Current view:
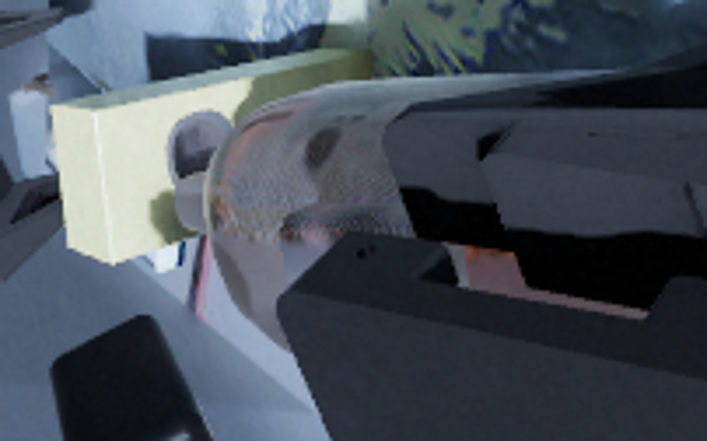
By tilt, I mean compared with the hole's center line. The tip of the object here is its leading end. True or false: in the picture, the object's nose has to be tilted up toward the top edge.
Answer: True
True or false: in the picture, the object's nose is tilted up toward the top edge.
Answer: False
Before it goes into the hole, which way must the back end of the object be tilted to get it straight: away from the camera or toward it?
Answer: The back end must be tilted 4° toward the camera.
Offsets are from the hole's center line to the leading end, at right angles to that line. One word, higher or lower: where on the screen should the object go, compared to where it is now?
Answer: higher
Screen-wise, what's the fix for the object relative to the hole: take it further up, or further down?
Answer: Take it further up on the screen.
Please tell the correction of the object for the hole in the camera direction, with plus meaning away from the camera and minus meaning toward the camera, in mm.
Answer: +6.0 mm
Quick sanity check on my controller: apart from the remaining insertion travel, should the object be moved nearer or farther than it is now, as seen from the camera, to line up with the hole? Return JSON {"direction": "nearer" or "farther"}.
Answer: {"direction": "farther"}
